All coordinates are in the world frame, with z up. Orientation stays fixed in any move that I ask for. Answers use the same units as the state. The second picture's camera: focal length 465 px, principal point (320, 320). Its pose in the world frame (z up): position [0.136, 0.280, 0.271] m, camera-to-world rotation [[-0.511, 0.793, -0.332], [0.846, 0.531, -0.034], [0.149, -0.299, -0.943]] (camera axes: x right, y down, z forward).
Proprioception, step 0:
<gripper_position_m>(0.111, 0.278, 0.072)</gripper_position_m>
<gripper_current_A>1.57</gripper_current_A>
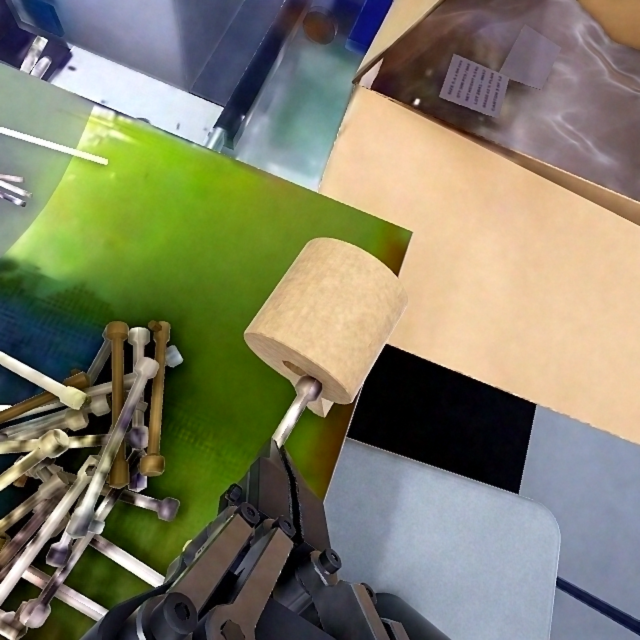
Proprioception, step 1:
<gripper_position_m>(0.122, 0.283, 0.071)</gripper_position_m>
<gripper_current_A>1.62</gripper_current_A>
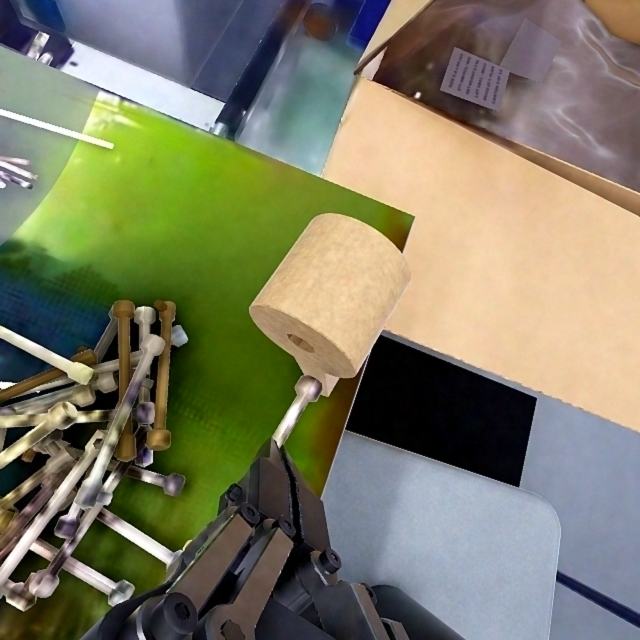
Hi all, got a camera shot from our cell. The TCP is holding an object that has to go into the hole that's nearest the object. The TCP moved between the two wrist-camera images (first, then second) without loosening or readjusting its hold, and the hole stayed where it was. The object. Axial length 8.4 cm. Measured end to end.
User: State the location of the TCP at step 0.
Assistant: (0.111, 0.278, 0.072)
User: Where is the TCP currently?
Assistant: (0.122, 0.283, 0.071)
